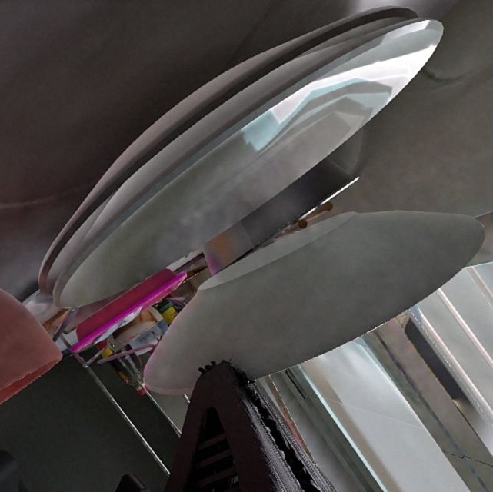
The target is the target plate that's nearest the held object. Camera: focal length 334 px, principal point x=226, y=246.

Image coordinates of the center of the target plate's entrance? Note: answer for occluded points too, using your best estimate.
x=242, y=197
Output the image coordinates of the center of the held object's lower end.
x=272, y=250
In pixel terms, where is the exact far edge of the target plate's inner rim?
x=251, y=211
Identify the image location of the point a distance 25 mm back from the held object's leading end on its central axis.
x=291, y=285
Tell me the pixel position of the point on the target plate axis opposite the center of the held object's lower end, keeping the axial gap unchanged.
x=278, y=249
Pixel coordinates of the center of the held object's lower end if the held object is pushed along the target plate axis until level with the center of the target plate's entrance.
x=242, y=206
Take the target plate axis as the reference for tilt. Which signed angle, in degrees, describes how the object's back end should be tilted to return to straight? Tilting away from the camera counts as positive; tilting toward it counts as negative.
-3°
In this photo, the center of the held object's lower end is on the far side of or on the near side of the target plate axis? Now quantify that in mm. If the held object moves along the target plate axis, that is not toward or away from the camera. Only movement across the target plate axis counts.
Unclear from this view: probably between 21.0 mm to the far side and 36.0 mm to the far side. I'd look again from closer, or from another side.
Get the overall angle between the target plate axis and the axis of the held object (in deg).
9 degrees
